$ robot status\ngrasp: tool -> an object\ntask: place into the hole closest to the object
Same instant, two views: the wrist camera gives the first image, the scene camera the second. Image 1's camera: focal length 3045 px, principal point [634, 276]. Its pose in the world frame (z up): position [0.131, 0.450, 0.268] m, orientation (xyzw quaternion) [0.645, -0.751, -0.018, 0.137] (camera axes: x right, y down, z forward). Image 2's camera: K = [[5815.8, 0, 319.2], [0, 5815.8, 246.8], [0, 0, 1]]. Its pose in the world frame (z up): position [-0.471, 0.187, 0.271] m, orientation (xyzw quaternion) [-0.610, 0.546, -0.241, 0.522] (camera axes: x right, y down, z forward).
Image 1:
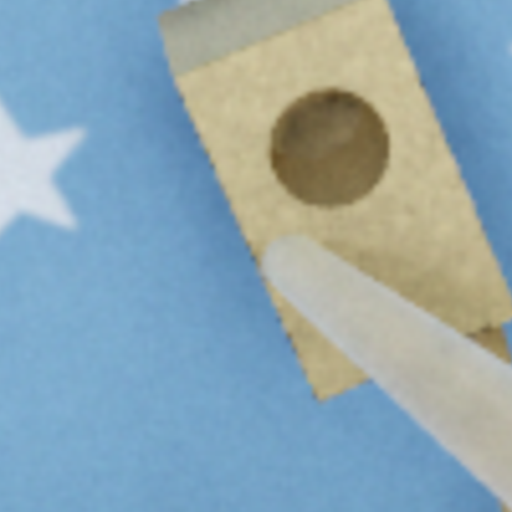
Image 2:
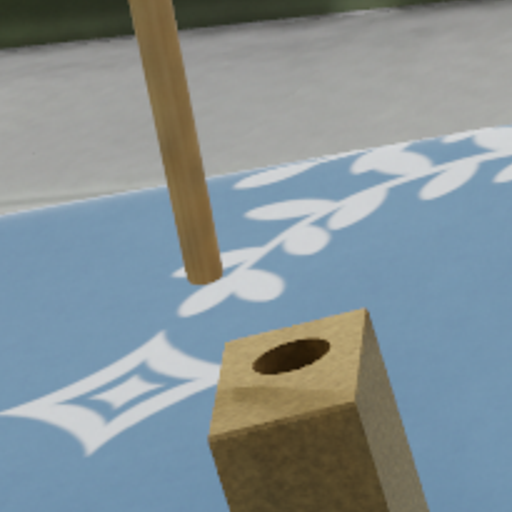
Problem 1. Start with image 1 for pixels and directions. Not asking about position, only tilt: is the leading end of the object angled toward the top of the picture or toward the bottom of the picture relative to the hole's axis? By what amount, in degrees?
6 degrees down
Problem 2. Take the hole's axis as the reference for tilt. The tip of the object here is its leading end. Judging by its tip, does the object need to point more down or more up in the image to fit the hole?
up
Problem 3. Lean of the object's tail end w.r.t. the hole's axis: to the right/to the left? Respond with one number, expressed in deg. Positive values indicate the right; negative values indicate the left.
+3
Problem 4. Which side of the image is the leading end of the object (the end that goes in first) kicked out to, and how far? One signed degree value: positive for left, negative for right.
3°
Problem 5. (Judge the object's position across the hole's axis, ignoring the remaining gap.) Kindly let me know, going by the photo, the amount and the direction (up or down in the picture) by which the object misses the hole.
Down, 6.1 mm
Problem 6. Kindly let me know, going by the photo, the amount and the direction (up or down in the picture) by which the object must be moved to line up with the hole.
Up, 6.1 mm
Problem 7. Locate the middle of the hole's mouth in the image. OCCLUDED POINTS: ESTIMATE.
[329, 148]
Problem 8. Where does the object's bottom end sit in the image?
[290, 262]
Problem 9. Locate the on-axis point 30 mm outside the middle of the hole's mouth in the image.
[368, 222]
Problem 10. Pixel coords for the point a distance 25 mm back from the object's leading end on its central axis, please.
[341, 301]
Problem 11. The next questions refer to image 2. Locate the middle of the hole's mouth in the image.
[291, 356]
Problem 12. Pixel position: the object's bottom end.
[206, 280]
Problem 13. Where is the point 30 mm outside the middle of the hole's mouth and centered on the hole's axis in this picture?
[216, 115]
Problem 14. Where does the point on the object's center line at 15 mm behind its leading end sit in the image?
[180, 153]
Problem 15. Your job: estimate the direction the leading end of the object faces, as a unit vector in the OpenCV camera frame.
[0.18, 0.94, 0.29]
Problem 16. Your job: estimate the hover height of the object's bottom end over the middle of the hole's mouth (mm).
12.8
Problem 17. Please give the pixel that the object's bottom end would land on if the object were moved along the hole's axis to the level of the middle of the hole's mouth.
[238, 382]
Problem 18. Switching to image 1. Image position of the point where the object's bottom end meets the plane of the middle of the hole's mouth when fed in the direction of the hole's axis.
[278, 228]
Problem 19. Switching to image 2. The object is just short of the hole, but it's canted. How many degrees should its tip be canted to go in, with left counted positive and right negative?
-6°
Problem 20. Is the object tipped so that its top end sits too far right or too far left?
right
